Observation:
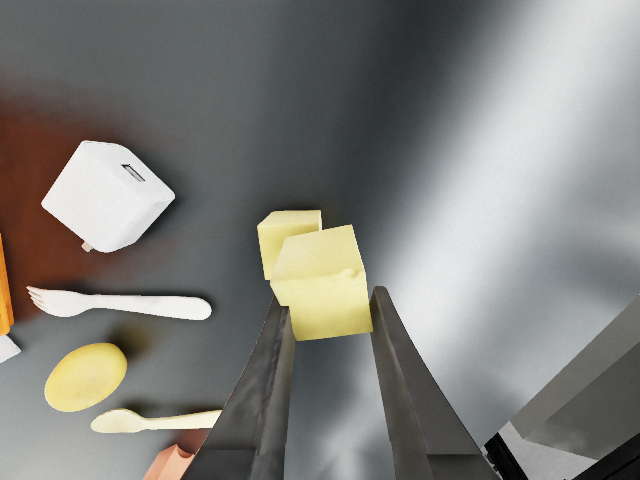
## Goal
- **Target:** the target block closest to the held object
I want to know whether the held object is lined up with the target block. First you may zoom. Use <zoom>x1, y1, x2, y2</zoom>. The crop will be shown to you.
<zoom>200, 100, 440, 340</zoom>
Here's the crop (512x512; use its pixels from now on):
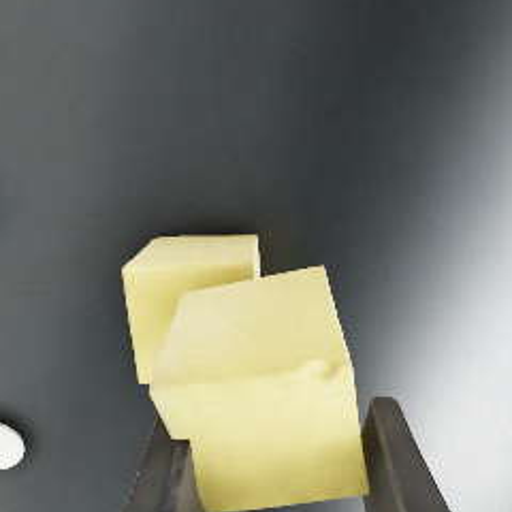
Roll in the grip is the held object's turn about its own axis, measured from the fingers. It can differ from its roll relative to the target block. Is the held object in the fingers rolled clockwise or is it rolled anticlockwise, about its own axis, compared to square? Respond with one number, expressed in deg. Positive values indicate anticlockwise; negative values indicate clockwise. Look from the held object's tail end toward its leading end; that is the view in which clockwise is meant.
10
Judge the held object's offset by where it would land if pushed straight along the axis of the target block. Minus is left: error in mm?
19 mm
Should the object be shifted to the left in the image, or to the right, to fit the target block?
It should be shifted to the left.
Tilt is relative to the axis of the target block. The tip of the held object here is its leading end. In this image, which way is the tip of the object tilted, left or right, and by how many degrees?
Left, 4 degrees
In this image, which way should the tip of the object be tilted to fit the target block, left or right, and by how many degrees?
Right, 4 degrees
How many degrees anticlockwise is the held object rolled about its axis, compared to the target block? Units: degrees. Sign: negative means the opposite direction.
11
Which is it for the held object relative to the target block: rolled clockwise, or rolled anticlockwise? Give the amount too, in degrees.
Anticlockwise, 11°
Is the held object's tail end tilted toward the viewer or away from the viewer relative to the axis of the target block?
Away
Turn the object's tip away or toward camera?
away
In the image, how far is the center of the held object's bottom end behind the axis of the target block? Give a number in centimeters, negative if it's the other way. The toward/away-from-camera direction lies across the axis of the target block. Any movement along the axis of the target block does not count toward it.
-0.6
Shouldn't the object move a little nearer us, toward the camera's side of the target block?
No
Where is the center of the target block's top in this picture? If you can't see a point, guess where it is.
(192, 327)
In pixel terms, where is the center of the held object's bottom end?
(268, 337)
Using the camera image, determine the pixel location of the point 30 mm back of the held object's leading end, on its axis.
(268, 431)
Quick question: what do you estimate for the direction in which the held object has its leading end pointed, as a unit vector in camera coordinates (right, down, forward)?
[0.02, -0.52, 0.86]
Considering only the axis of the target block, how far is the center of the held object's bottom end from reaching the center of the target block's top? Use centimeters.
0.7 cm
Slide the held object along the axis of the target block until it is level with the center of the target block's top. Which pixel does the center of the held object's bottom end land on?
(268, 326)
